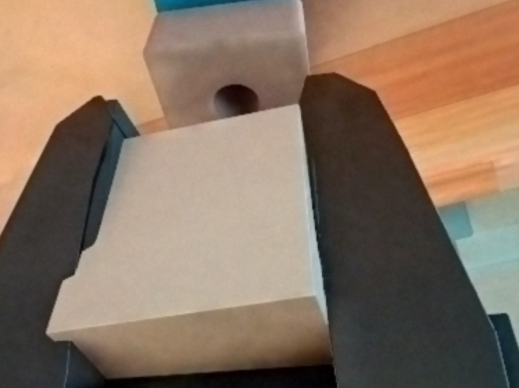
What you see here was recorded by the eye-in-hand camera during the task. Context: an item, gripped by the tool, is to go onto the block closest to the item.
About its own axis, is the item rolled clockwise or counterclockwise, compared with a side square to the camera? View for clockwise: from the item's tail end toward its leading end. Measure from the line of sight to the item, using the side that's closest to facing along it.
counterclockwise
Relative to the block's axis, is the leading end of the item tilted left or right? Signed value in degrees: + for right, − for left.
-1
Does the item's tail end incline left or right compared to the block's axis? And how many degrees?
right, 1°
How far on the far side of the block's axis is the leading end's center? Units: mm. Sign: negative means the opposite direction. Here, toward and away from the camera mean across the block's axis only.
0.2
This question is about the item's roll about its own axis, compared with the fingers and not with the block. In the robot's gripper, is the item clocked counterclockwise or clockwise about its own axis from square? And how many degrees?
counterclockwise, 6°
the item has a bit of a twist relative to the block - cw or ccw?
ccw
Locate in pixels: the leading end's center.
(229, 184)
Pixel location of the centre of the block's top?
(235, 102)
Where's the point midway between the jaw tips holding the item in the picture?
(228, 130)
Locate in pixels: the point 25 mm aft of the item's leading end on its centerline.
(220, 340)
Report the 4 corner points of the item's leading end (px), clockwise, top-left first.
(106, 142), (298, 102), (333, 221), (176, 246)
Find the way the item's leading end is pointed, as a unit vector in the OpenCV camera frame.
[-0.01, -0.65, 0.76]
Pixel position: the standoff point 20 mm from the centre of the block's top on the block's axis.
(228, 180)
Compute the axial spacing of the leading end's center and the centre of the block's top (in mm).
20.9 mm
